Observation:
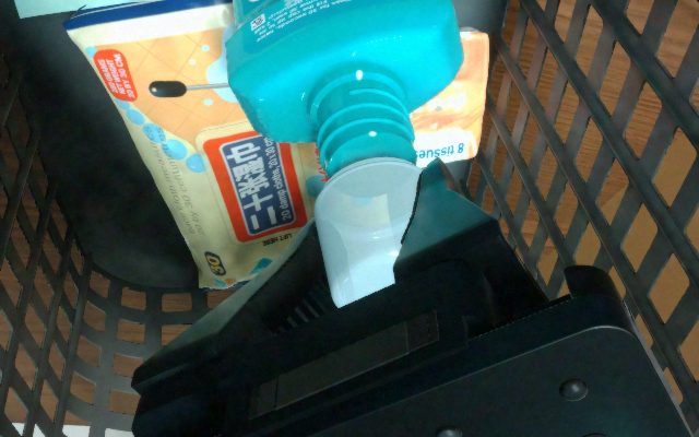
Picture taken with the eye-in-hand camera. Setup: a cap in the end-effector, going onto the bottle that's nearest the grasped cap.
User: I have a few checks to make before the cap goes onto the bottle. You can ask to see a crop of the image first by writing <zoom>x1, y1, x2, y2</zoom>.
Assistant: <zoom>240, 70, 490, 320</zoom>
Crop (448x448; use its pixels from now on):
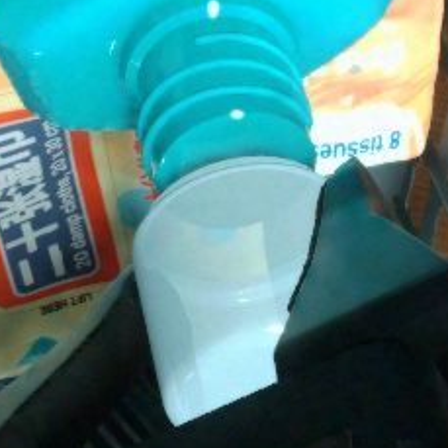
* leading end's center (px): [238, 222]
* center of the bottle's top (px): [237, 177]
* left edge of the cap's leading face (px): [144, 245]
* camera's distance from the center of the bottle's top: 21.6 cm
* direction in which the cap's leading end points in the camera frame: [-0.17, -0.79, 0.60]
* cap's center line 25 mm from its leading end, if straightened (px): [269, 349]
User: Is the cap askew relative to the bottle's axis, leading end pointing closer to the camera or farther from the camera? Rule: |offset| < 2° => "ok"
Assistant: closer
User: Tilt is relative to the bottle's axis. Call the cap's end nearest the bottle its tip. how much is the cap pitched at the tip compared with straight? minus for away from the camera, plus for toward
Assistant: +3.3°
